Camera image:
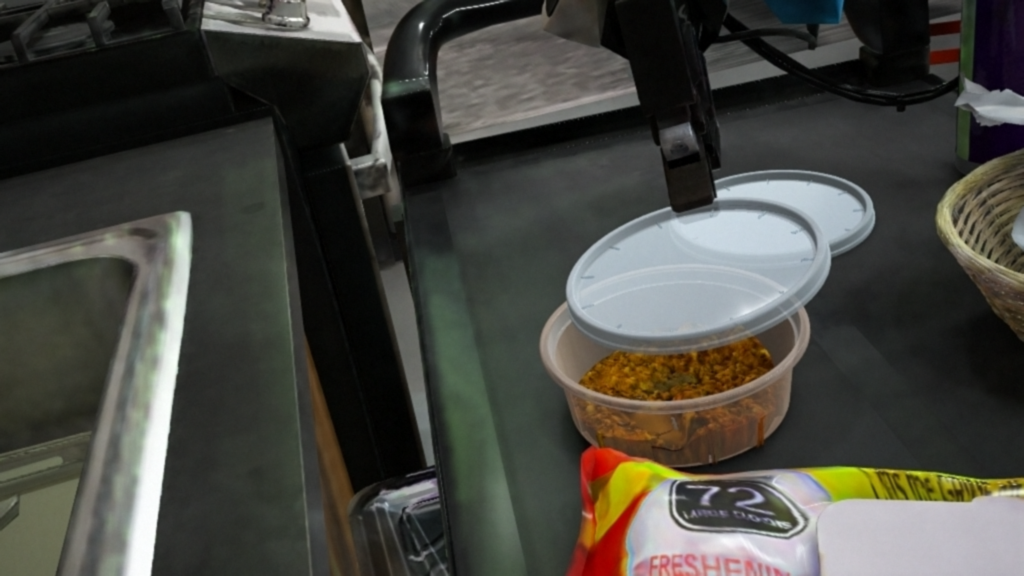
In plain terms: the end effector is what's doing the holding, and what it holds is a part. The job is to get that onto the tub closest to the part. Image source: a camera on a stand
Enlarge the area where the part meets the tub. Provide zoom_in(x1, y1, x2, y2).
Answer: zoom_in(490, 20, 1010, 540)
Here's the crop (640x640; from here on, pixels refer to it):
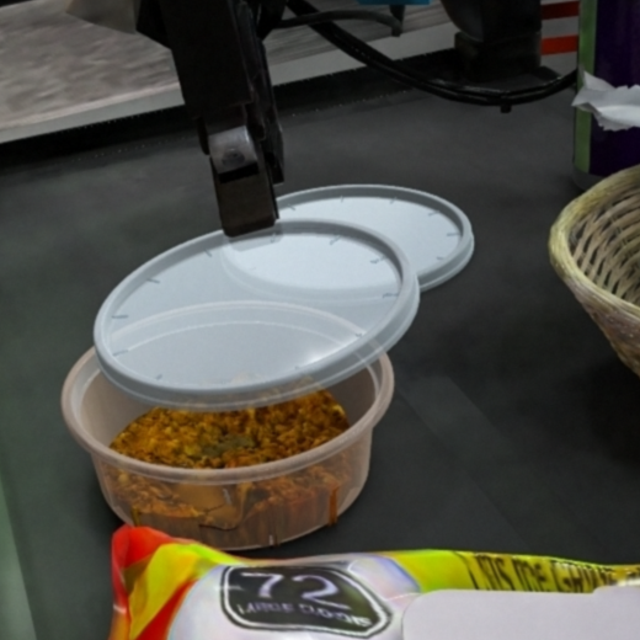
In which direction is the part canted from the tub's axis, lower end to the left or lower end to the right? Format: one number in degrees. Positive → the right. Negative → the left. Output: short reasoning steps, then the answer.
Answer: Lower end at (251,314)
10 mm back along its center line: (246,291)
If it were straight, that would be at (249,290)
The difference has a component of 3.5 px to the left
At about 2.77 px/mm, that's 3.5 / 2.77 = 1.3 mm
Its top leans asin(1.3 / 10) = 7° that way, so its lower end points to the right
Answer: 7
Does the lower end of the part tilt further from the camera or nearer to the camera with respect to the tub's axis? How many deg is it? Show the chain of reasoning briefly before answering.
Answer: Lower end at (251,314)
10 mm back along its center line: (246,291)
If it were straight, that would be at (249,290)
The difference has a component of 0.5 px nearer to the camera
At about 1.25 px/mm, that's 0.5 / 1.25 = 0.4 mm
Its top leans asin(0.4 / 10) = 2° that way, so its lower end points further from the camera
Answer: 2 deg further
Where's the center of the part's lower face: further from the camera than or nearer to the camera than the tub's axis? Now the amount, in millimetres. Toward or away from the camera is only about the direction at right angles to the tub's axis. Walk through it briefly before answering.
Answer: Lower end at (251,314), tub at (221,376)
Gap along the axis ≈ 10.9 mm
Pushed straight on, it lands at (254,339)
Its miss has a component of 33.3 px further from the camera
Scale that way ≈ 1.38 px/mm
Offset = 33.3 / 1.38 = 24.1 mm
Answer: 24.1 mm further
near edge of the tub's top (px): (229,471)
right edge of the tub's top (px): (390,360)
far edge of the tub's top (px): (216,300)
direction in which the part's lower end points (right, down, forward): [0.29, 0.83, 0.47]
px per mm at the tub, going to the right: 2.8
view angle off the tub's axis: 59 deg
